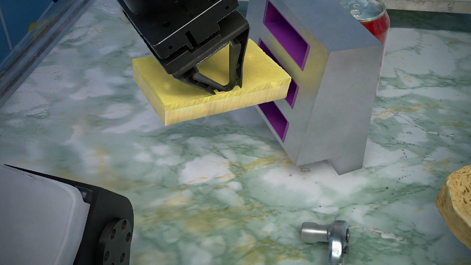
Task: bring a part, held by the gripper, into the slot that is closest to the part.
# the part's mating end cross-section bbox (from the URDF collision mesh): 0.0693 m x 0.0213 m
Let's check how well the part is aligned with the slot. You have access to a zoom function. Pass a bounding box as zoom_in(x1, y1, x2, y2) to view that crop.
zoom_in(100, 0, 340, 240)
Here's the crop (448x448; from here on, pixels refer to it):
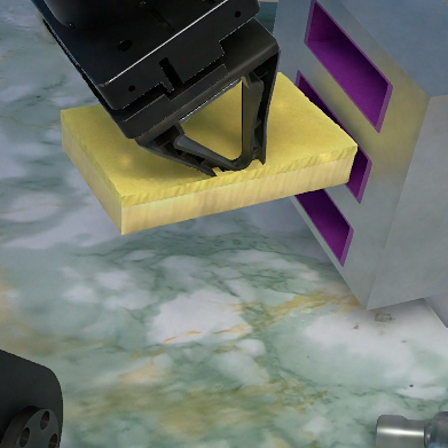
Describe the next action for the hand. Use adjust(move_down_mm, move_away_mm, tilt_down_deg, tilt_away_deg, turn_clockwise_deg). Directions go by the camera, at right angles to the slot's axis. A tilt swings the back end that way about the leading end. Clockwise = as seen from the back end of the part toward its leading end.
adjust(5.3, -1.9, -3, 5, 3)
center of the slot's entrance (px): (328, 134)
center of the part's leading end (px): (314, 124)
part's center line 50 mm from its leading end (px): (222, 143)
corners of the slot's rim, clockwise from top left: (300, 73), (368, 159), (357, 198), (293, 112)
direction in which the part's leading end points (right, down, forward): [0.87, -0.22, 0.45]
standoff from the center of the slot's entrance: 5.5 mm
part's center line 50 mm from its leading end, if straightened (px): (217, 138)
